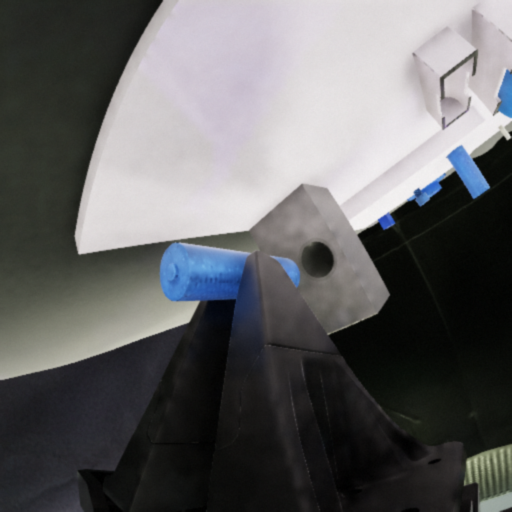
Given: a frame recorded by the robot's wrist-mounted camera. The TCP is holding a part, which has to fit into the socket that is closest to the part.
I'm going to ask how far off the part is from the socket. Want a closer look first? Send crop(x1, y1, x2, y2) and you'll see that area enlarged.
crop(150, 200, 390, 440)
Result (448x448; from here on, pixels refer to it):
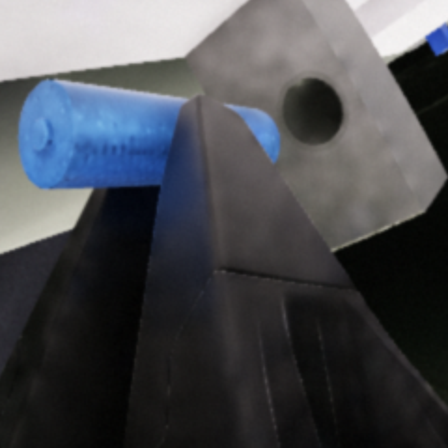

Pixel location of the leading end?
(251,143)

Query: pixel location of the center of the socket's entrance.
(311,111)

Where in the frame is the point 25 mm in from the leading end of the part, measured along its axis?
(169,140)

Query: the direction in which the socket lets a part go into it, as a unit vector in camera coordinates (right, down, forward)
[0.64, -0.15, 0.76]

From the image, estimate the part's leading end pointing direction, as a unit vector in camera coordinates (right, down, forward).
[0.63, 0.09, 0.77]

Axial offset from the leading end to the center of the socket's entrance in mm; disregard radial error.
22 mm

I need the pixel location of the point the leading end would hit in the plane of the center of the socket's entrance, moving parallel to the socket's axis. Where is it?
(300,124)

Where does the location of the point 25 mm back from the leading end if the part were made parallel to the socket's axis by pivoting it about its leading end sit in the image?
(169,174)

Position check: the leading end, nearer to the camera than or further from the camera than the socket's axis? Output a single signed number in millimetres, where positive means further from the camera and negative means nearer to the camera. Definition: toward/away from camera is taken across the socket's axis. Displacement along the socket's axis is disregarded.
4

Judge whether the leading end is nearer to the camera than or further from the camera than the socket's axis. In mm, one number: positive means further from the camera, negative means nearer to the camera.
4

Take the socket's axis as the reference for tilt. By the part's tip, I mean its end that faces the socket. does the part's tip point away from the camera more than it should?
yes

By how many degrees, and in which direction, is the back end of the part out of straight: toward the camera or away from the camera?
5°, toward the camera

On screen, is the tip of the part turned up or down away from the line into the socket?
down

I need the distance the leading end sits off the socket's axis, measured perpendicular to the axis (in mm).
5 mm
